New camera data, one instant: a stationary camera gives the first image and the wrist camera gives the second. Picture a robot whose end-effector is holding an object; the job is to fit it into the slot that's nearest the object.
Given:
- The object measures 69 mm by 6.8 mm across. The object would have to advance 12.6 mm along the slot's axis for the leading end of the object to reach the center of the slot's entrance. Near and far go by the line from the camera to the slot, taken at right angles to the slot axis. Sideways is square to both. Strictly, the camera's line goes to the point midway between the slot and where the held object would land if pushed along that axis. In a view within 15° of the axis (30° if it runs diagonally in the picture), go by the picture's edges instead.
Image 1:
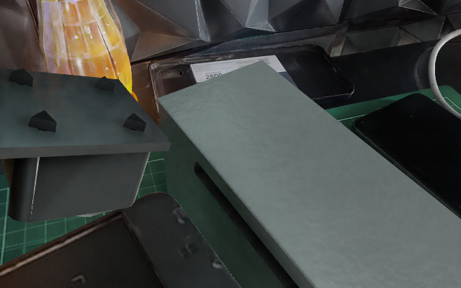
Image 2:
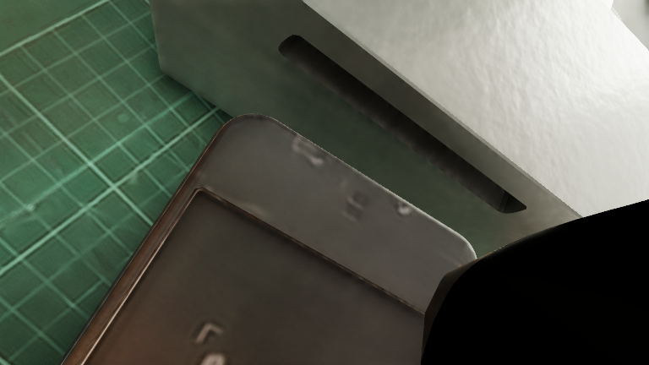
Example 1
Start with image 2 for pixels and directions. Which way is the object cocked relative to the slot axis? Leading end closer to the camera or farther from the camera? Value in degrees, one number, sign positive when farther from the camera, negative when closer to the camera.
0
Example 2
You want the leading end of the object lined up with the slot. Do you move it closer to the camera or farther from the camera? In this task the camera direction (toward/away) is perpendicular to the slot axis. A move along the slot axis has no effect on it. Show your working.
Image 2: leading end at [370, 178], slot at [412, 136]
Image 1: leading end at [211, 246], slot at [244, 228]
Let g be the gap along the axis, d the offset away from image 2's camera, and s the offset to the right in image 2
s ≈ -4.6 mm
In image 2 it looks 12.4 mm out along the axis: 0.86 g + 0.51 d + 0.02 s = 12.4
In image 1 it looks -0.8 mm across the axis (down is positive): 0.72 d + 0.69 s = -0.8
Solving: g = 12.6 mm, d = 3.3 mm
Answer: Closer
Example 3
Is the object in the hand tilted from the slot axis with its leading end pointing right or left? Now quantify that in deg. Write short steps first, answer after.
Leading end at [370, 178]
30 mm back along its center line: [311, 299]
If it were straight, that would be at [311, 300]
The difference has a component of 0.8 px left
At about 4.88 px/mm, that's 0.8 / 4.88 = 0.2 mm
Its back end leans asin(0.2 / 30) = 0° that way
Answer: 0°
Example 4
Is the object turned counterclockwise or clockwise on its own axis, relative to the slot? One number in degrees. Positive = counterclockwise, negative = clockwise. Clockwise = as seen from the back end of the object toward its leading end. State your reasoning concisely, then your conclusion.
Across its leading end, its midline runs from [259, 108] to [468, 239]
Matched to the slot, that would run from [261, 104] to [461, 239]
So it's rolled about 5° counterclockwise
Answer: 5
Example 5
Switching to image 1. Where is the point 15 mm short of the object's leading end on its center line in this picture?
[175, 267]
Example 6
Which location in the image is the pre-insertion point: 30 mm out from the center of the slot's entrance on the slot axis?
[172, 272]
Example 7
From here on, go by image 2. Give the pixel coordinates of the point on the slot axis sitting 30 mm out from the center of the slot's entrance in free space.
[359, 252]
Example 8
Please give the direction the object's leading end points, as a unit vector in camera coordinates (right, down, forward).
[0.45, -0.84, 0.30]
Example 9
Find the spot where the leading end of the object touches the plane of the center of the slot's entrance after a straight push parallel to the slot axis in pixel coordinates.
[391, 134]
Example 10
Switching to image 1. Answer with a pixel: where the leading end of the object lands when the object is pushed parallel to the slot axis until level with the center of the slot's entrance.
[239, 229]
